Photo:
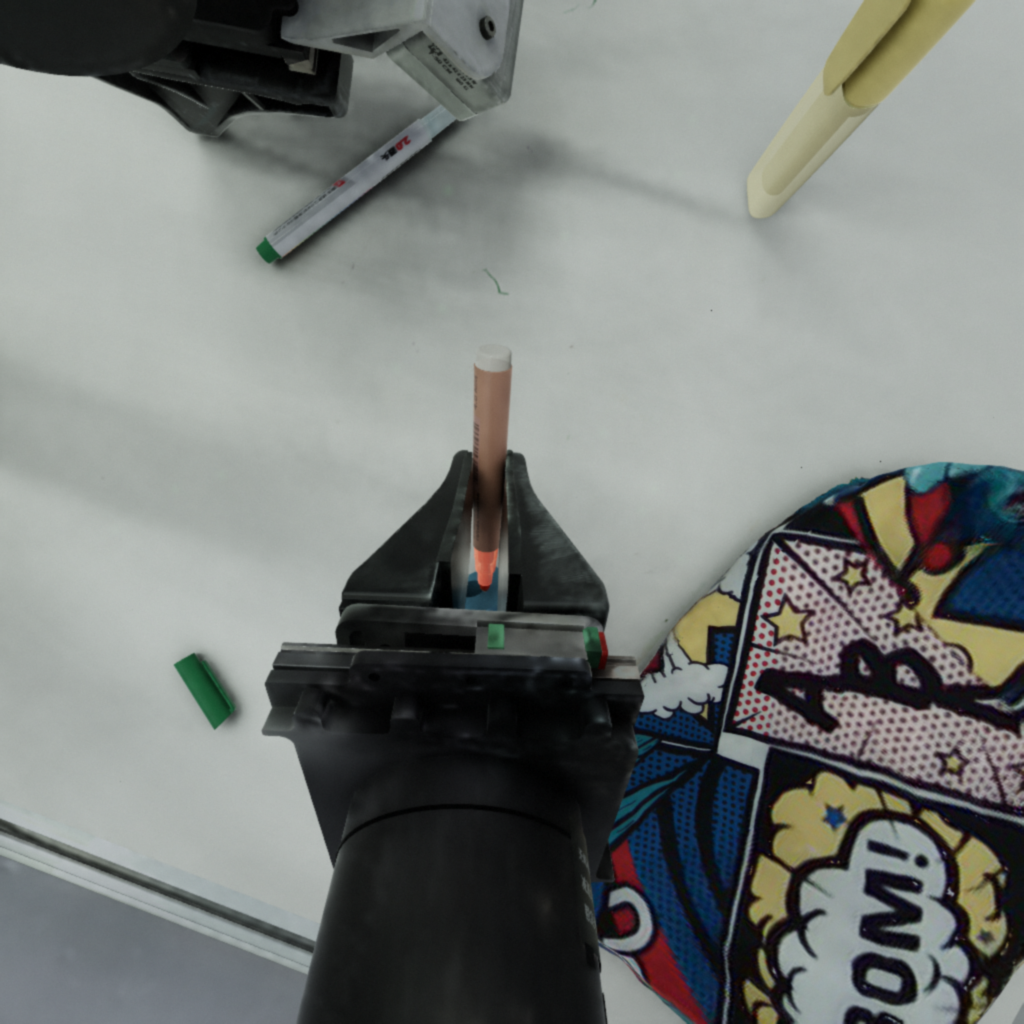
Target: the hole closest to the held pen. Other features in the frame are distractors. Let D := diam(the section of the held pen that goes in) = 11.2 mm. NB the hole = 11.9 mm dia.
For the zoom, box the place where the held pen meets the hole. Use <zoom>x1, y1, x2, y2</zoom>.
<zoom>410, 500, 540, 630</zoom>
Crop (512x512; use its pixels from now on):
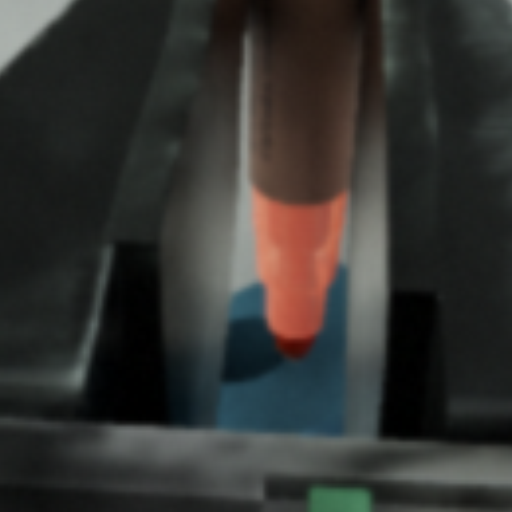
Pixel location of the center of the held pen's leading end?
[295, 356]
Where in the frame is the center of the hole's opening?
[241, 349]
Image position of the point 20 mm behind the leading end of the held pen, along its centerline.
[300, 220]
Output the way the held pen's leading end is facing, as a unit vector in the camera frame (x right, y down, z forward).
[-0.06, 0.80, 0.60]
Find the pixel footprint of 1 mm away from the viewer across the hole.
5.3
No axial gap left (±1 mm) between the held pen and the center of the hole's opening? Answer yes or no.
Yes
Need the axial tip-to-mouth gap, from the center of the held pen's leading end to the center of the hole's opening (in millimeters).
0.6
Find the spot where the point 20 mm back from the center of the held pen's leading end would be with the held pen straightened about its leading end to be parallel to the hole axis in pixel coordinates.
[257, 205]
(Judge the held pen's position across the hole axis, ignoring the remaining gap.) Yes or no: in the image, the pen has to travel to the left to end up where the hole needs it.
Yes
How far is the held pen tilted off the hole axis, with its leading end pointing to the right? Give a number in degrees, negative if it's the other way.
-11
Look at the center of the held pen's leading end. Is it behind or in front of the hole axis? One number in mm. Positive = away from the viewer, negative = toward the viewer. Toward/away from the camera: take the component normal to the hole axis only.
-4.8
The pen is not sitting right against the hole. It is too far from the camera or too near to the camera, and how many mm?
Too near to the camera, by 4.8 mm.
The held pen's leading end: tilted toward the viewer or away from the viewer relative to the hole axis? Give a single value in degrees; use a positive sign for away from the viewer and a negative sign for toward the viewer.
11
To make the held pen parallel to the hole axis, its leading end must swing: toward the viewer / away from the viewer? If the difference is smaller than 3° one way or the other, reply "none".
Toward
